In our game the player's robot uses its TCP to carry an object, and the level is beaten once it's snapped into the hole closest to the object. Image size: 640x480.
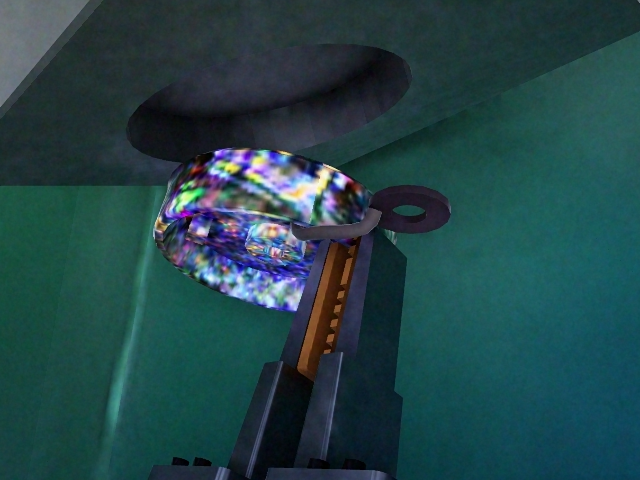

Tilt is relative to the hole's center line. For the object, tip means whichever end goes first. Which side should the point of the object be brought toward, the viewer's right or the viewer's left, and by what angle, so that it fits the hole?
The viewer's left, 23.7°
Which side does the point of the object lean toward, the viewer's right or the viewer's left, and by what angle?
The viewer's right, 23.7°
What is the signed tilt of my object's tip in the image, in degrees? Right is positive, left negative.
23.7°
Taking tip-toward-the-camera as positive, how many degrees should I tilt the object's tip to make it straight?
22.3 degrees
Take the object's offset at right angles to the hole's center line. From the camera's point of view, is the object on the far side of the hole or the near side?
The far side
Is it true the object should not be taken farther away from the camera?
Yes
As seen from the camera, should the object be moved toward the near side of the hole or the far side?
near
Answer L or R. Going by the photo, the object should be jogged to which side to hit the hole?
R
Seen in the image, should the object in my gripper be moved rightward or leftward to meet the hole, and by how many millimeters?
Rightward, 3.6 mm
